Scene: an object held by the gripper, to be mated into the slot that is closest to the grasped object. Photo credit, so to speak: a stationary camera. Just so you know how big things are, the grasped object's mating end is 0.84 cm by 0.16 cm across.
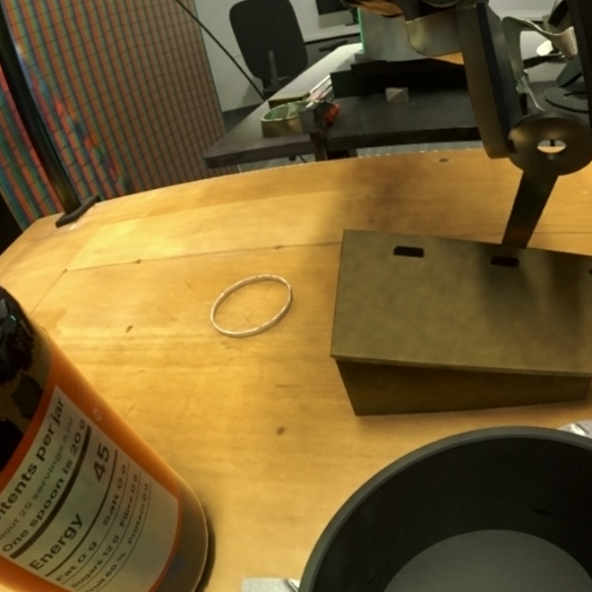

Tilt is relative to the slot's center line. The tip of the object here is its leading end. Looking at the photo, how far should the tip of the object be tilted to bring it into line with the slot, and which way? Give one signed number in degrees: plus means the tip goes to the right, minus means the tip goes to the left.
-4°
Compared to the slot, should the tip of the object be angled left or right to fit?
Left.
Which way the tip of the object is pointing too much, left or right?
It points too much to the right.
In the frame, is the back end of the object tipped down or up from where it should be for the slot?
up
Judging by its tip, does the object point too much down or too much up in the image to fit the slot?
down
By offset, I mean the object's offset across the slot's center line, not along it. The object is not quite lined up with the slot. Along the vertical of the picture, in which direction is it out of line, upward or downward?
Upward
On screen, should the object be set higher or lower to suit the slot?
lower
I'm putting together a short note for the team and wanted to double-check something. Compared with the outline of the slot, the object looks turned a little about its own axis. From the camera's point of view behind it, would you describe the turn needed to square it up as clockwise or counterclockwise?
Counterclockwise
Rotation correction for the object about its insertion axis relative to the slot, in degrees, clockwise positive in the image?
-6
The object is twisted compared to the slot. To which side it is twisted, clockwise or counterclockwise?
Clockwise
